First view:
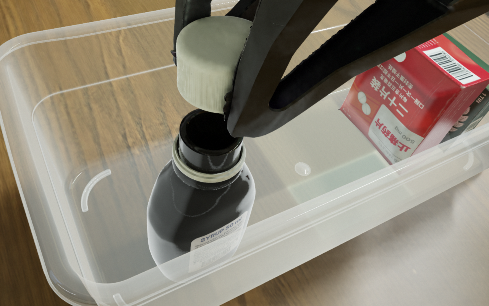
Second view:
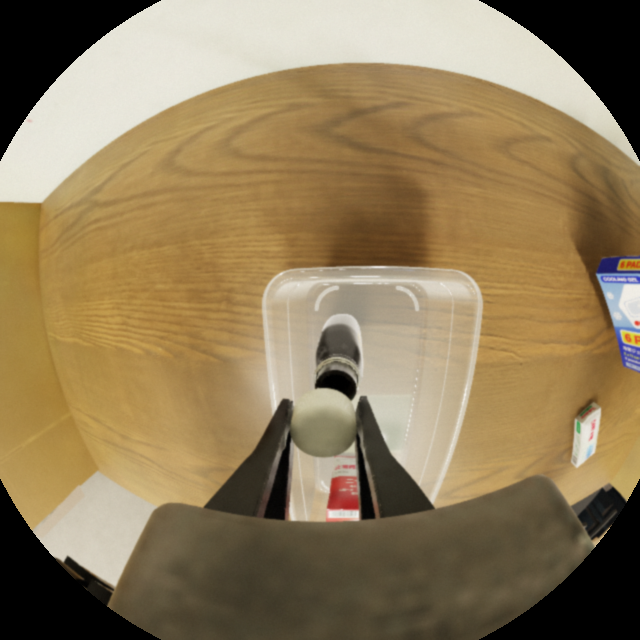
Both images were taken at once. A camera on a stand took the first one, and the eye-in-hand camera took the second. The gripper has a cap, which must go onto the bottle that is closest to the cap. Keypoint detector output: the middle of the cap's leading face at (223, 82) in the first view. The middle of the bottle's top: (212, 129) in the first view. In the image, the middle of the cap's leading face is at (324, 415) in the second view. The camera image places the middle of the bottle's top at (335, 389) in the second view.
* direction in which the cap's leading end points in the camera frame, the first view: [-0.07, 0.67, 0.74]
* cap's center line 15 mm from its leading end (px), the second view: (323, 433)
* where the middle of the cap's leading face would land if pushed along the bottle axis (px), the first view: (215, 135)
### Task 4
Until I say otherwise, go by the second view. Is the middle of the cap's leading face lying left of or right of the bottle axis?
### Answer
left
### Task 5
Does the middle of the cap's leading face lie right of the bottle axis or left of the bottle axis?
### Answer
left
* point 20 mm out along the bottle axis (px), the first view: (217, 90)
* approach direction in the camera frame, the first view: [-0.15, 0.61, 0.78]
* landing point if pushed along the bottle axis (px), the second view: (329, 389)
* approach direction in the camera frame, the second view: [0.14, -0.21, 0.97]
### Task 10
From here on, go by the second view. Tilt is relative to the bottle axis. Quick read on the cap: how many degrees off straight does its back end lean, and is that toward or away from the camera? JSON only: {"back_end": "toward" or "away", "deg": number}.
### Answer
{"back_end": "toward", "deg": 3}
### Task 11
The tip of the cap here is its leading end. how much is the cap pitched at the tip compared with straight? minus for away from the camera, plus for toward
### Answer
-3°
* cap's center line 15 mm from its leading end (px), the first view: (225, 42)
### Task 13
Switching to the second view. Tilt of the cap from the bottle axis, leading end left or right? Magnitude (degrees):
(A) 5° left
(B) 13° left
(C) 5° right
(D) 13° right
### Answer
A
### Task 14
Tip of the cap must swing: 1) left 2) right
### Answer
2
